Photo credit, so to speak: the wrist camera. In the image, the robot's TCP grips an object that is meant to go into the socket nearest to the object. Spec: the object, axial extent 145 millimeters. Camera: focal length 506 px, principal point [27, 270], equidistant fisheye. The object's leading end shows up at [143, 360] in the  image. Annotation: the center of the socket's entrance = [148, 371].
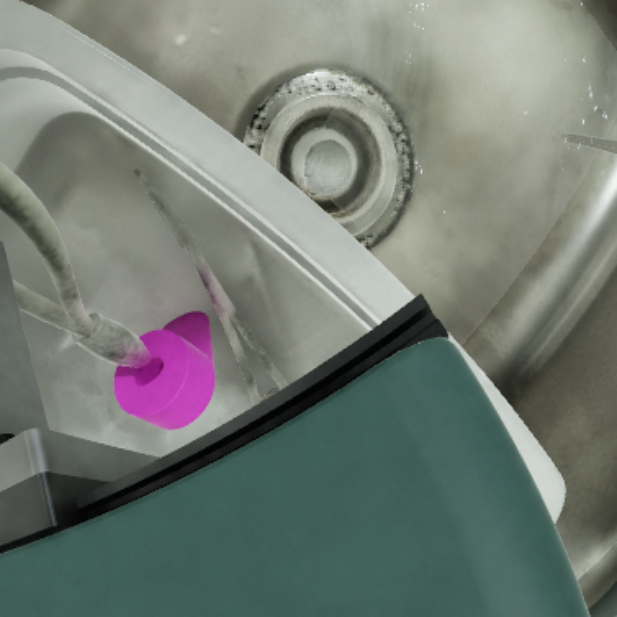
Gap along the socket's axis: 10 mm
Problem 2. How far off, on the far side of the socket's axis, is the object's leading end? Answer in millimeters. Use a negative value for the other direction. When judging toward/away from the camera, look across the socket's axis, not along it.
-4
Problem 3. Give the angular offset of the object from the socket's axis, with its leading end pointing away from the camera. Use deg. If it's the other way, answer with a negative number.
6.4
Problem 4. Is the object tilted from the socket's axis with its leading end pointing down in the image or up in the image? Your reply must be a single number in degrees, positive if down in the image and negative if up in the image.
-0.8
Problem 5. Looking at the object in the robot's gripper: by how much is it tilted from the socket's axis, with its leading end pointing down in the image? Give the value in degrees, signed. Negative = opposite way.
-0.8
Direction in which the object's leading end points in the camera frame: [0.69, 0.42, 0.58]
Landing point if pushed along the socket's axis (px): [159, 369]
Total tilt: 6.4°
